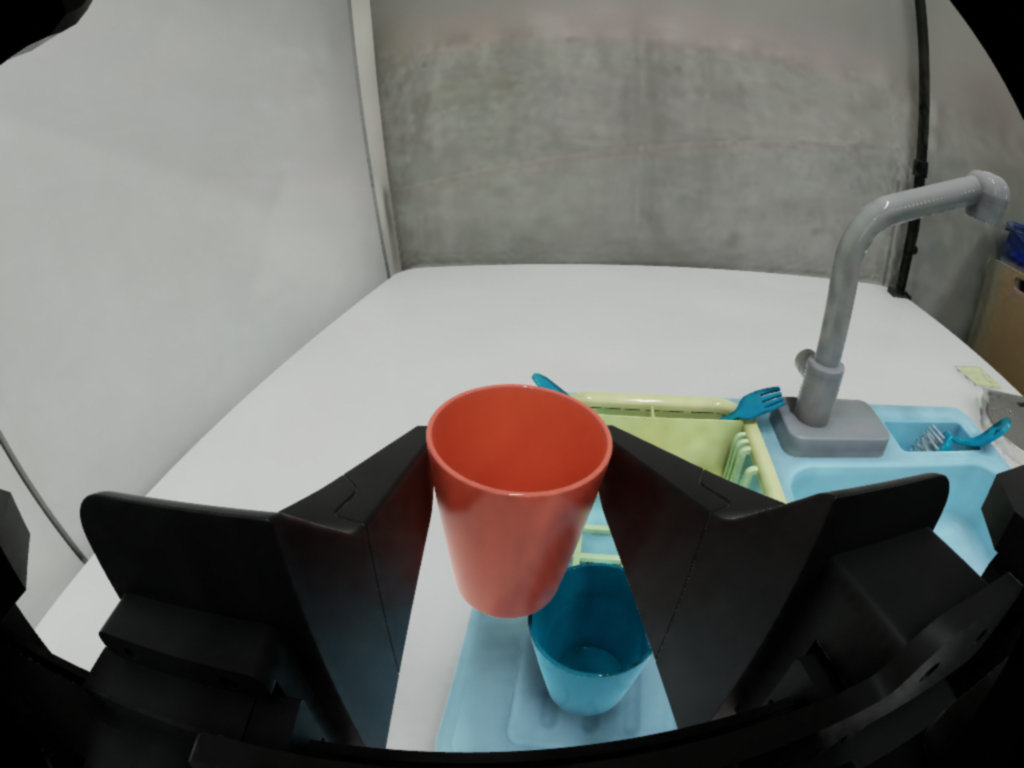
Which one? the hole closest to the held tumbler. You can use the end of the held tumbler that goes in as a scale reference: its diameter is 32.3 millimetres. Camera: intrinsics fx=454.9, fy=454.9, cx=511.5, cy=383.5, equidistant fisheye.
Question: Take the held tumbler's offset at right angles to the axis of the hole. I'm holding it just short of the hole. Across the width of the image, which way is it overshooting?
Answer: To the left.

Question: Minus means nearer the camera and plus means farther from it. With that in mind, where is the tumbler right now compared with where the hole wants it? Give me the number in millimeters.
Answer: +9 mm

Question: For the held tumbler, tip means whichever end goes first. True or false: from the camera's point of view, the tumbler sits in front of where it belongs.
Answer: False

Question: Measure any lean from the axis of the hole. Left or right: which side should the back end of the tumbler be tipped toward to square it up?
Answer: Left

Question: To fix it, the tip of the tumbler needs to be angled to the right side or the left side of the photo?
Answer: It needs to be angled to the right side.
